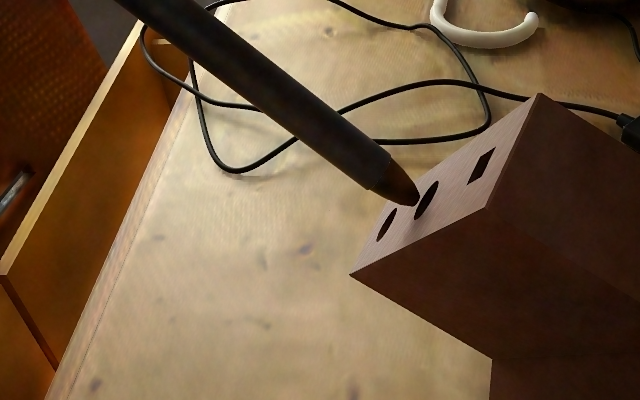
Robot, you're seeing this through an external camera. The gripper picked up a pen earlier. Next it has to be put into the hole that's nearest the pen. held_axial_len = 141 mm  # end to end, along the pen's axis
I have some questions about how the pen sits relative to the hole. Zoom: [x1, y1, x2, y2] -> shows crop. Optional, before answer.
[290, 90, 480, 280]
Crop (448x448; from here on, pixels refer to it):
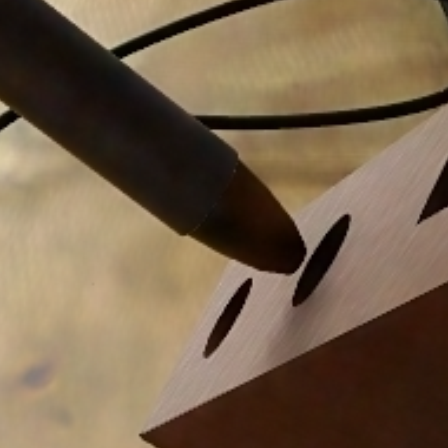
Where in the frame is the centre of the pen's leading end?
(298, 263)
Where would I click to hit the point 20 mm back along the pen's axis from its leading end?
(149, 148)
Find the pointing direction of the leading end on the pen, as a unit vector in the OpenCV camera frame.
[0.77, 0.56, 0.31]
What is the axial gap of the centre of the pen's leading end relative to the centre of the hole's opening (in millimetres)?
1.1 mm
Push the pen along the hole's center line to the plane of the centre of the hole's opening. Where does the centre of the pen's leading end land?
(307, 268)
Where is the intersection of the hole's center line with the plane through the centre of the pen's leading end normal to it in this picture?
(312, 254)
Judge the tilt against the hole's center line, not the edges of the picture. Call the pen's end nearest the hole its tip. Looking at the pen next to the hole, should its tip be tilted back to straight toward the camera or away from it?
Its tip should be tilted back toward the camera.
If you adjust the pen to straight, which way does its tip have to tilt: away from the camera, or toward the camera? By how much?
Toward the camera, 13 degrees
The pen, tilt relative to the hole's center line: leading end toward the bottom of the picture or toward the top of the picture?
down
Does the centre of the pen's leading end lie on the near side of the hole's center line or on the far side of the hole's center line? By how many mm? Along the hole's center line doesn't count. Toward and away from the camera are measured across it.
far side, 3.2 mm
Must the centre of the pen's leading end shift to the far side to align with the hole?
no
